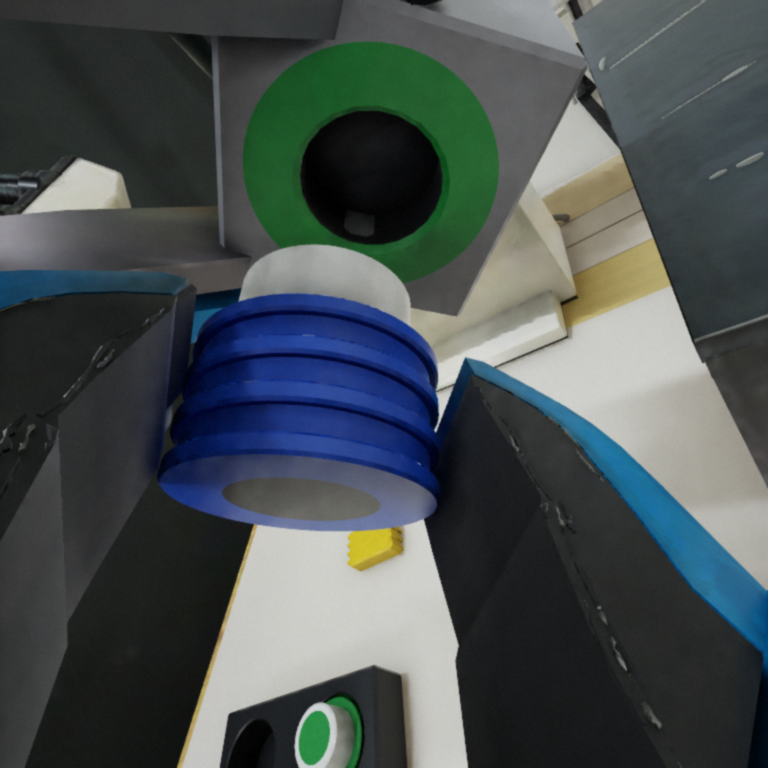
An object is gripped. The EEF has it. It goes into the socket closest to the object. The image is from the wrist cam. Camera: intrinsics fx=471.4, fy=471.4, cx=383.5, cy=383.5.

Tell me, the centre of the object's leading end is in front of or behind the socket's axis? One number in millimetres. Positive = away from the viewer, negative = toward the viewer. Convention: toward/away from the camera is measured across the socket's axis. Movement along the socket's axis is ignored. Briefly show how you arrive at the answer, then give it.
Leading end at (328, 302), socket at (370, 189)
Gap along the axis ≈ 34.1 mm
Pushed straight in, it lands at (338, 202)
Its miss has a component of 16.9 px away from the viewer
Scale that way ≈ 3.91 px/mm
Offset = 16.9 / 3.91 = 4.3 mm
Answer: 4.3
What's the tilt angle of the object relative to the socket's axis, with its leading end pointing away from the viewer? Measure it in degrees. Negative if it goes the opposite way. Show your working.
If it were straight, the object would be seen about 44° from end-on
It's seen about 52° from end-on
Its back end leans 52 - 44 = 8° away from the viewer, so its leading end points toward the viewer
Answer: -8
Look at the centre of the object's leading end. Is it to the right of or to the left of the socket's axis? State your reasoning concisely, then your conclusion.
Leading end at (328, 302), socket at (370, 189)
Gap along the axis ≈ 34.1 mm
Pushed straight in, it lands at (338, 202)
Its miss has a component of 30.7 px to the left
Scale that way ≈ 4.29 px/mm
Offset = 30.7 / 4.29 = 7.2 mm
Answer: Left
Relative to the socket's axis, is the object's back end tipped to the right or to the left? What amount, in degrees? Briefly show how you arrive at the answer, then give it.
Leading end at (328, 302)
30 mm back along its center line: (309, 447)
If it were straight, that would be at (313, 436)
The difference has a component of 4.3 px to the left
At about 6.33 px/mm, that's 4.3 / 6.33 = 0.7 mm
Its back end leans asin(0.7 / 30) = 1° that way, so its leading end points to the right
Answer: Left, 1 deg
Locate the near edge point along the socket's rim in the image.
(378, 109)
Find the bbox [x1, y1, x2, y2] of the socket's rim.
[295, 110, 444, 250]
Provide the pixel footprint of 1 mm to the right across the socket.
4.3
